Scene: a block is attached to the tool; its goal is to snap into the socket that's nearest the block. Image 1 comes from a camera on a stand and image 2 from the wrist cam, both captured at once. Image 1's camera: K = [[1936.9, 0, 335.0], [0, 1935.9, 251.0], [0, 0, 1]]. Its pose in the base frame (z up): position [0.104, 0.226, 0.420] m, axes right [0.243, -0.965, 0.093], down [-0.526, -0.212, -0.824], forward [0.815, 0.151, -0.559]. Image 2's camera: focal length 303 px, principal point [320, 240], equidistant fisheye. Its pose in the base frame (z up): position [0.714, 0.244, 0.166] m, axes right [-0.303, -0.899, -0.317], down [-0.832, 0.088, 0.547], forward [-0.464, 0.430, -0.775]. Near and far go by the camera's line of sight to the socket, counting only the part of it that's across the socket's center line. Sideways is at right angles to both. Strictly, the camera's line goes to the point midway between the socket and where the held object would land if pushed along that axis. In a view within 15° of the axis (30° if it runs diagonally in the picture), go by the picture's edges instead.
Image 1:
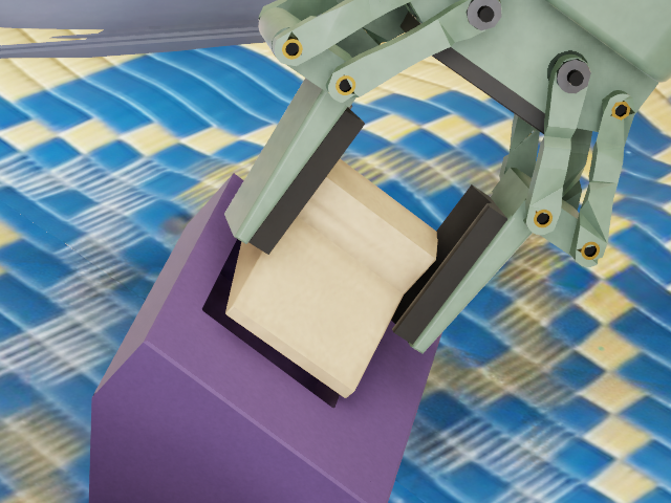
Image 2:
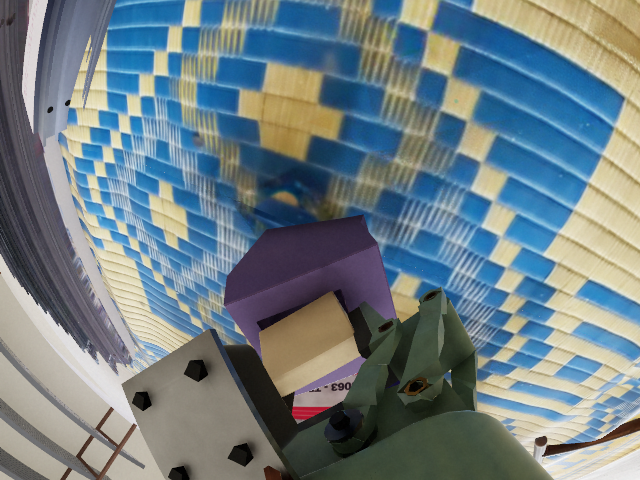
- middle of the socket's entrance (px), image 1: [289, 312]
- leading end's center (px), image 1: [295, 308]
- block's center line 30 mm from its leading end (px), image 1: [357, 252]
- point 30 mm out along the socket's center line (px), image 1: [345, 255]
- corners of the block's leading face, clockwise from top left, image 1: [245, 220], [359, 303], [346, 399], [224, 313]
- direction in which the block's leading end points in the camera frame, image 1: [-0.64, 0.58, 0.50]
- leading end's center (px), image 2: [314, 338]
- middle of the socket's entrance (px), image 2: [313, 335]
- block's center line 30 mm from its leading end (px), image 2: [327, 373]
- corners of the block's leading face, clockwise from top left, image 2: [258, 332], [332, 290], [364, 341], [300, 377]
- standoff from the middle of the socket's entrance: 3 mm
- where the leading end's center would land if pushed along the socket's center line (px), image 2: [313, 335]
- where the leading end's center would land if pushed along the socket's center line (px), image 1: [290, 313]
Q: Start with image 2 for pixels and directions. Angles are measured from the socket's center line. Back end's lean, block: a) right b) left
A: a
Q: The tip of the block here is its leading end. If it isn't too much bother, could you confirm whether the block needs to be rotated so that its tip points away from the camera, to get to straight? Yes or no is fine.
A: No
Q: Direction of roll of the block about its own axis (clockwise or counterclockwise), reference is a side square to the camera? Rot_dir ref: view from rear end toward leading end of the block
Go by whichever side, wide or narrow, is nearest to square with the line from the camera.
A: counterclockwise
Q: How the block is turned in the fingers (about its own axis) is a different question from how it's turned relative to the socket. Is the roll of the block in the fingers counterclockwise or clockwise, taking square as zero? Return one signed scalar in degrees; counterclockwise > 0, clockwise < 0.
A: -4
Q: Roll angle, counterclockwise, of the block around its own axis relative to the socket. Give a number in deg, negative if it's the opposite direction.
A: 8
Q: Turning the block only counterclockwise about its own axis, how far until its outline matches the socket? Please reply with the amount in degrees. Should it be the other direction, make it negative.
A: -8
